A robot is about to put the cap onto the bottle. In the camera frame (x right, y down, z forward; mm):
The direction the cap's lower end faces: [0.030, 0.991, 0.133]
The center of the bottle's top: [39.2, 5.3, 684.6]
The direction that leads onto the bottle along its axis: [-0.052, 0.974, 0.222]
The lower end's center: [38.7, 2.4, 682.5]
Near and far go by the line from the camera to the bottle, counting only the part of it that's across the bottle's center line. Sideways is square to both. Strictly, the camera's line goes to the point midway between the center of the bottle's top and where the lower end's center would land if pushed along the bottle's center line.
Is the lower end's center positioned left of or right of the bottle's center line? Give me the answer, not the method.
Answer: left
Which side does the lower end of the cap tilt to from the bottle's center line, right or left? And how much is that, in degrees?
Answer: right, 5°
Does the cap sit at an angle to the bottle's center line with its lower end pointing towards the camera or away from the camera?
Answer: towards
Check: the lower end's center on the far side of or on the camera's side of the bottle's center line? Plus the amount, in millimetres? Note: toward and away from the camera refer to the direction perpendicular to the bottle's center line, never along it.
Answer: camera's side, 1.5 mm
